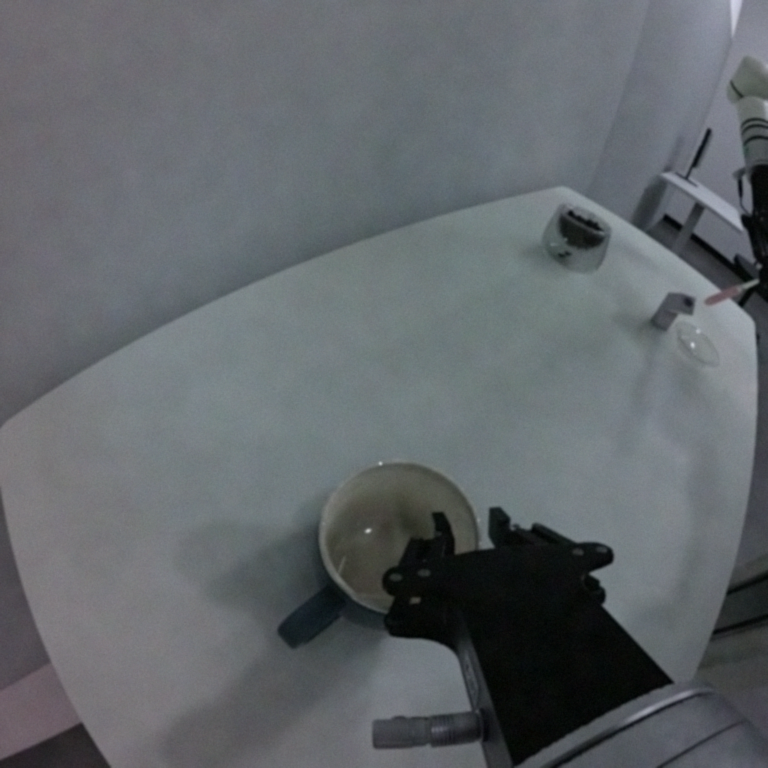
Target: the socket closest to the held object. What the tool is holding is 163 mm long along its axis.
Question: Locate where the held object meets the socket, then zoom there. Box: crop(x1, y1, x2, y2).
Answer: crop(650, 260, 750, 360)
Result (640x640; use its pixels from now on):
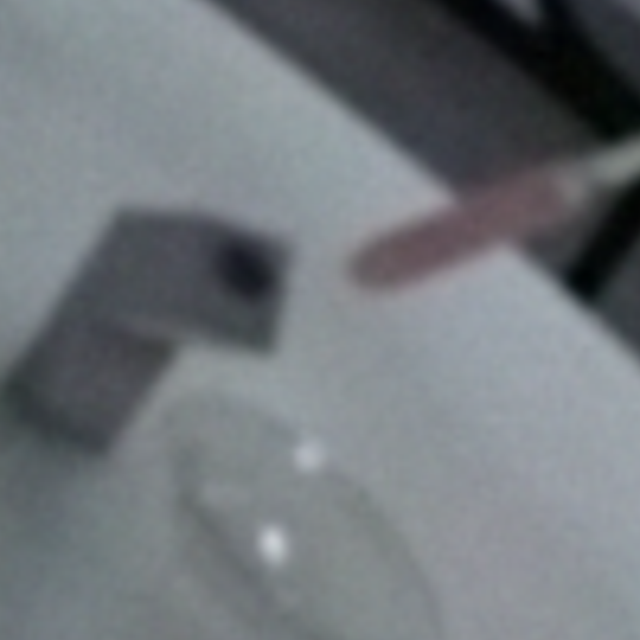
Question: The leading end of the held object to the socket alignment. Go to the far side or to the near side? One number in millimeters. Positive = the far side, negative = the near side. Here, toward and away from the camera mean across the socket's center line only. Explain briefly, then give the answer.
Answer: Leading end at (356, 277), socket at (244, 271)
Gap along the axis ≈ 35.4 mm
Pushed straight in, it lands at (269, 269)
Its miss has a component of 24.7 px to the far side
Scale that way ≈ 3.5 px/mm
Offset = 24.7 / 3.5 = 7.1 mm
=> -7.1
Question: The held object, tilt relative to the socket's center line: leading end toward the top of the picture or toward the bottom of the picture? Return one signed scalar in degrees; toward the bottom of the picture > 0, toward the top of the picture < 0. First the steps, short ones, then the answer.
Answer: Leading end at (356, 277)
50 mm back along its center line: (523, 209)
If it were straight, that would be at (496, 290)
The difference has a component of 84.7 px toward the top of the picture
At about 5.36 px/mm, that's 84.7 / 5.36 = 15.8 mm
Its rear end leans asin(15.8 / 50) = 18° that way, so its leading end points toward the bottom of the picture
=> +18
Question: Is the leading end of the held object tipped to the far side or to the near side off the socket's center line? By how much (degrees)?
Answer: 12° to the near side
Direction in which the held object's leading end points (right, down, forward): [0.02, 0.09, 1.00]
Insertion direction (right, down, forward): [0.21, -0.23, 0.95]
